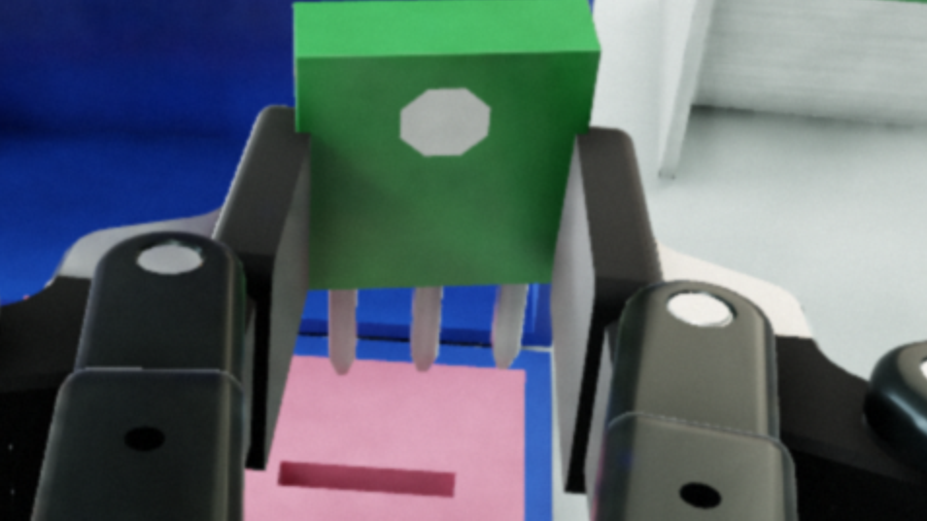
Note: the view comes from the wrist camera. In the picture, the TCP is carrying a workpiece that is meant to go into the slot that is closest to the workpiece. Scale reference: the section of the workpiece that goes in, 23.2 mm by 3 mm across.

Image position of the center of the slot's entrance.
x=367, y=479
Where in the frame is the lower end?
x=422, y=369
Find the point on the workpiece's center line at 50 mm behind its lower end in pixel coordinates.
x=443, y=56
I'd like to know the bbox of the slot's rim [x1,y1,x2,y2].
[278, 461, 456, 496]
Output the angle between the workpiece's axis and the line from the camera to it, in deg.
39 degrees
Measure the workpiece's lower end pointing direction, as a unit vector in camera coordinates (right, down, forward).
[-0.02, 0.72, 0.69]
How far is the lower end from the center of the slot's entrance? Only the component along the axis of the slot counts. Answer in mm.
29.8 mm
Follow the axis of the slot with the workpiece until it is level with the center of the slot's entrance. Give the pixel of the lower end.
x=416, y=497
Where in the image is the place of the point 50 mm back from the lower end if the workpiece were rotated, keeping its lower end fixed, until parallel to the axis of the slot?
x=436, y=71
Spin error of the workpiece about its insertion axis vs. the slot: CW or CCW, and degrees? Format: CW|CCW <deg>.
CCW 8
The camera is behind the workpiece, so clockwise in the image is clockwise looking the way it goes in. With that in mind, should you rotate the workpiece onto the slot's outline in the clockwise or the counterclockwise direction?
Rotate it in the clockwise direction.
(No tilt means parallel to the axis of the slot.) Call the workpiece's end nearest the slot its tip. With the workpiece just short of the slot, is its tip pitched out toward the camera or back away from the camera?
Out toward the camera
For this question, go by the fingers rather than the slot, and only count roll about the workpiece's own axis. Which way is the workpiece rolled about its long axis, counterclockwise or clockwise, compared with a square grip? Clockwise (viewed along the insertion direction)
counterclockwise
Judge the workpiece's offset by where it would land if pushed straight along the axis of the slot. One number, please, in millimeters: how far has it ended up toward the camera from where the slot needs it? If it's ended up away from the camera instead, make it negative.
+2.6 mm
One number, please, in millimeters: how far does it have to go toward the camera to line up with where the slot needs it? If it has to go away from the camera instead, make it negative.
-2.6 mm
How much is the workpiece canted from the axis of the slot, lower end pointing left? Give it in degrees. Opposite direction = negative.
1
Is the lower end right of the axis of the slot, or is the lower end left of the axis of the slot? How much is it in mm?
right, 6.9 mm
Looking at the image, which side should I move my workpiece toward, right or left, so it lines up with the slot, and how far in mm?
Left, 6.9 mm
